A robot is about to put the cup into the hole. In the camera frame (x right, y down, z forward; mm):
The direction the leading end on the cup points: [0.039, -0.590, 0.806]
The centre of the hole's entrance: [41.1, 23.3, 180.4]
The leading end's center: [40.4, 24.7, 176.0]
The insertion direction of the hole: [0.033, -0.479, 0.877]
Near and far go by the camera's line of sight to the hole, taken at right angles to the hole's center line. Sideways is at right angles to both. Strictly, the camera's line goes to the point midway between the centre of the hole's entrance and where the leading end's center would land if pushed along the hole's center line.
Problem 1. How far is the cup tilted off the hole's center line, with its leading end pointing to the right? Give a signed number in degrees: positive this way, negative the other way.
3
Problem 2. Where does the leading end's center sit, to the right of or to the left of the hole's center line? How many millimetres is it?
left, 0.3 mm
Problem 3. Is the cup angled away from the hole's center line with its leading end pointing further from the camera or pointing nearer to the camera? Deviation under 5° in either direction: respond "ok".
nearer
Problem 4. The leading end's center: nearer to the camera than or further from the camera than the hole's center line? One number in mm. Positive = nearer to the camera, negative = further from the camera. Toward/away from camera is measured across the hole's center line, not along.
1.0
